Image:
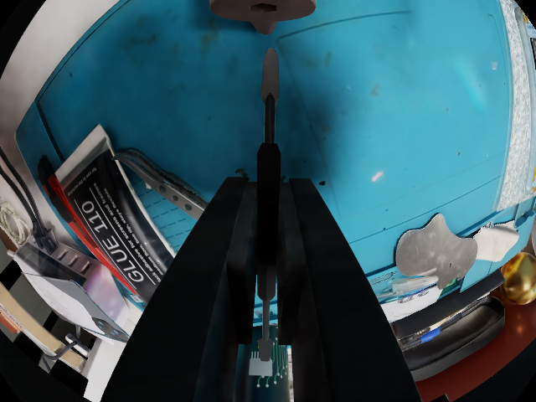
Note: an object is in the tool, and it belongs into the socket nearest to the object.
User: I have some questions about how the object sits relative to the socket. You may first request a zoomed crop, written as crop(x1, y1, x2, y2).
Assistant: crop(180, 0, 360, 180)
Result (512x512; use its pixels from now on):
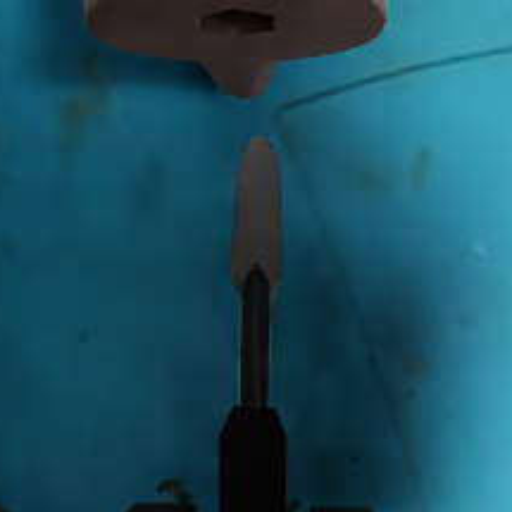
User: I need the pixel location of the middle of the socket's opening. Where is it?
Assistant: [235, 23]
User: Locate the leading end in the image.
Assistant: [258, 135]
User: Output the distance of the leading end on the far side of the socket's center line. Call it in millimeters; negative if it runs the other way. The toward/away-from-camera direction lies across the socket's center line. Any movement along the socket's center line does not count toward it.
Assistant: 0.4
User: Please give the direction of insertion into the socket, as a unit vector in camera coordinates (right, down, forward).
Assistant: [0.00, -0.87, -0.49]
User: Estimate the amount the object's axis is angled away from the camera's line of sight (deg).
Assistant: 69
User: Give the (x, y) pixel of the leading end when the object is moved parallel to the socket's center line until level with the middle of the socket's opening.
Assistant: [259, 24]
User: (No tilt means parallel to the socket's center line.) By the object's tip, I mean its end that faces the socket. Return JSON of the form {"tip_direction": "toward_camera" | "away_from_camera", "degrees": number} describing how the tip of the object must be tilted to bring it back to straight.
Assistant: {"tip_direction": "toward_camera", "degrees": 11}
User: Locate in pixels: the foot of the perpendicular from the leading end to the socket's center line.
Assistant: [235, 134]
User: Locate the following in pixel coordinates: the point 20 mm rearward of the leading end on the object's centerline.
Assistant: [255, 325]
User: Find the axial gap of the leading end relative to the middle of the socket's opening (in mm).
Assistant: 12.6
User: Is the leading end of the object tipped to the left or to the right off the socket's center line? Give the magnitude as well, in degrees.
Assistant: 1° right
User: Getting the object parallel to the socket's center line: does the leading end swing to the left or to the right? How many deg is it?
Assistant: 1° left
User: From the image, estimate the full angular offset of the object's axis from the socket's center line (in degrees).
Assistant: 11
